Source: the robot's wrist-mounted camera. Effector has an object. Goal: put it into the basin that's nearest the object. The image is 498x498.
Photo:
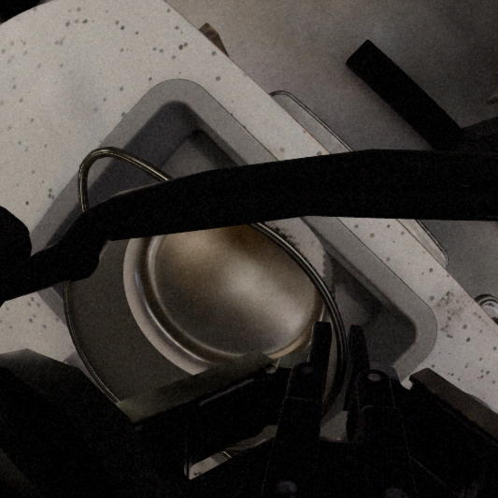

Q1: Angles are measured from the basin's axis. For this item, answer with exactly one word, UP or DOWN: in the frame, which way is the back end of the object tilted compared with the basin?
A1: DOWN
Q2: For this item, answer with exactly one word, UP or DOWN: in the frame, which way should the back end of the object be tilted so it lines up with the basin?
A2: UP
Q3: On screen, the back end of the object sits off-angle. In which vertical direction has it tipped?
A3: Down
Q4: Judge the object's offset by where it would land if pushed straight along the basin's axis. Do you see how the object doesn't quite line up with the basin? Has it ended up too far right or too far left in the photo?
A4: It's ended up too far right.
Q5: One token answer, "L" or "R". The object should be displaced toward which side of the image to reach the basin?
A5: L
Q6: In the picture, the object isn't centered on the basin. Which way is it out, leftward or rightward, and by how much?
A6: Rightward, 15 mm
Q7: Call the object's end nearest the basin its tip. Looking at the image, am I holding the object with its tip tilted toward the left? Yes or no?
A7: No
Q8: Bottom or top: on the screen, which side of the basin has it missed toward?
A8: top
